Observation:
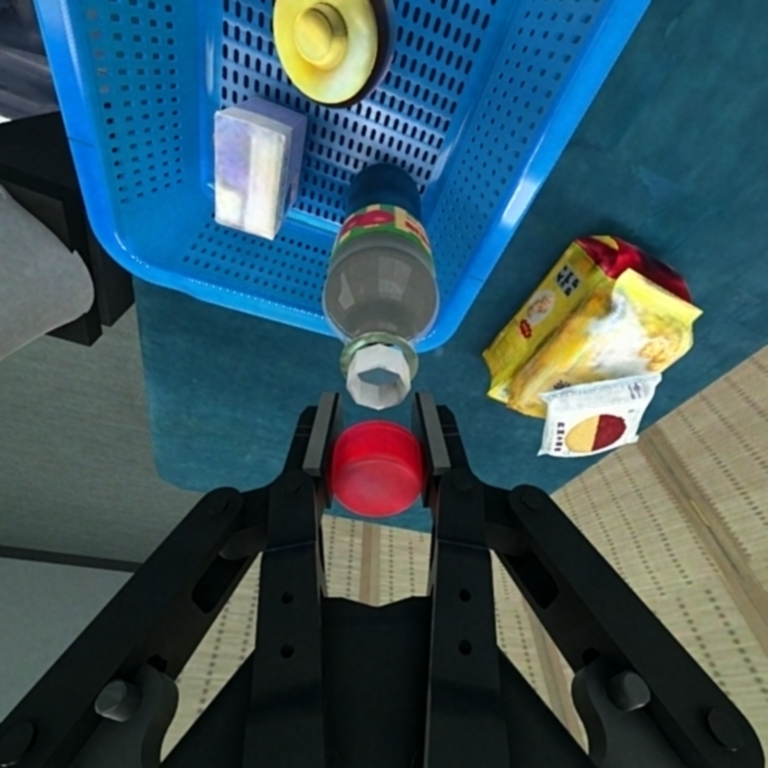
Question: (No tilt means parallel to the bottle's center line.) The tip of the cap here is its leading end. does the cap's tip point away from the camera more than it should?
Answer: yes
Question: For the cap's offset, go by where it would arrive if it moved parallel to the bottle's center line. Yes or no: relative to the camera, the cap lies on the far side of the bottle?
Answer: Yes
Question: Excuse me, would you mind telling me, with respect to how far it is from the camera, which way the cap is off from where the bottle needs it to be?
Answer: Too far from the camera
